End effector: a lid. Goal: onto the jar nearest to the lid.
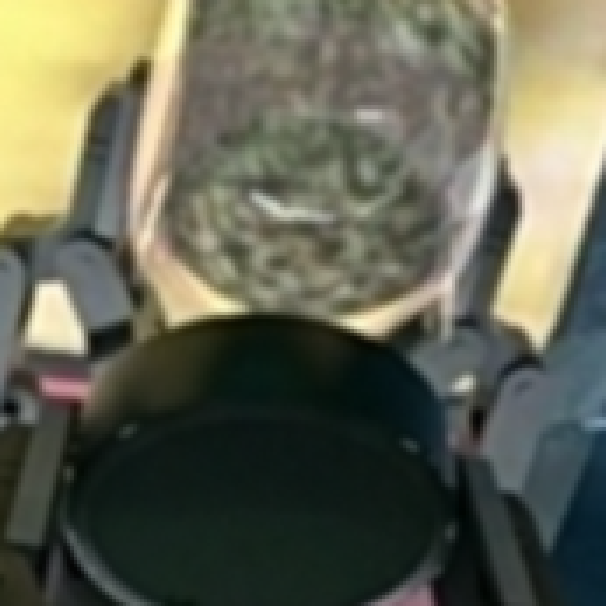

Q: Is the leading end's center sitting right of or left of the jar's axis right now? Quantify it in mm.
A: 2.1 mm left
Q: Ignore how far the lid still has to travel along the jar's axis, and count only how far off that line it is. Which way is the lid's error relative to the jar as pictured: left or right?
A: Left
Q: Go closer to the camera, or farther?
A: Closer.
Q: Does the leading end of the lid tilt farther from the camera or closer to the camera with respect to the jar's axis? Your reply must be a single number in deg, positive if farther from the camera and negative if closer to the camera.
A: 3
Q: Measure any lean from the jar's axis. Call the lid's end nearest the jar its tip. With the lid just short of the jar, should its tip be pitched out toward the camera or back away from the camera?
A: Out toward the camera
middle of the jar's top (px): (297, 265)
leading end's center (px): (262, 443)
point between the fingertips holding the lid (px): (258, 469)
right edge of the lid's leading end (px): (446, 455)
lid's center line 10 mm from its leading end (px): (261, 490)
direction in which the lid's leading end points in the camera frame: [0.01, -0.60, 0.80]
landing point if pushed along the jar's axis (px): (282, 299)
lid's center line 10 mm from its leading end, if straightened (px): (255, 491)
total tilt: 6°
